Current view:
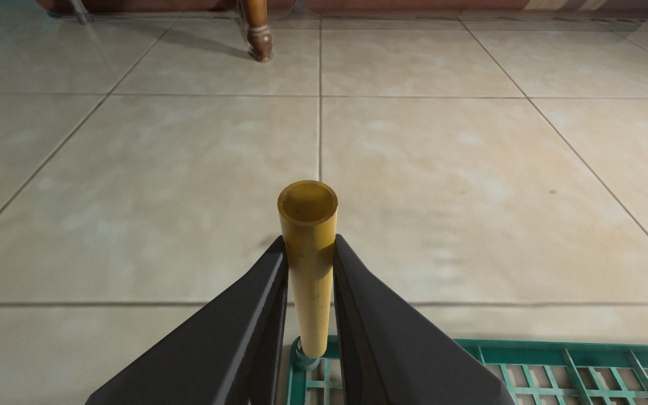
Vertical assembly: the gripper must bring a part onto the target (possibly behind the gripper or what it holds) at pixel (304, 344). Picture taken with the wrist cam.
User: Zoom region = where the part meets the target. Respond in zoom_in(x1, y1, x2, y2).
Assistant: zoom_in(250, 300, 350, 400)
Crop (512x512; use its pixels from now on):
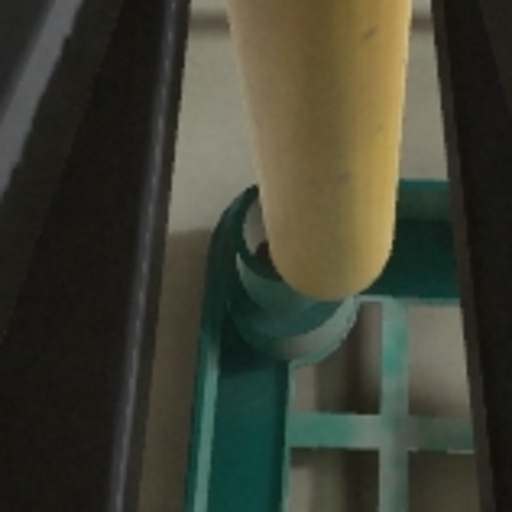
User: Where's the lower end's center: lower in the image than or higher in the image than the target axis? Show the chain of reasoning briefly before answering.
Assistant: Lower end at (330, 231), target at (281, 227)
Gap along the axis ≈ 2.6 mm
Pushed straight on, it lands at (330, 235)
Its miss has a component of 8.2 px toward the bottom of the picture
Scale that way ≈ 6.88 px/mm
Offset = 8.2 / 6.88 = 1.2 mm
Answer: Lower
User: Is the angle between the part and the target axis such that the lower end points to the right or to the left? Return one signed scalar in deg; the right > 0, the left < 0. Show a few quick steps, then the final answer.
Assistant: Lower end at (330, 231)
50 mm back along its center line: (325, 131)
If it were straight, that would be at (324, 133)
The difference has a component of 0.9 px to the right
At about 7.67 px/mm, that's 0.9 / 7.67 = 0.1 mm
Its upper end leans asin(0.1 / 50) = 0° that way
Answer: 0
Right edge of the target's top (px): (331, 227)
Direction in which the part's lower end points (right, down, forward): [-0.01, 0.64, 0.76]
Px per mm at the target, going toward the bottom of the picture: 6.9
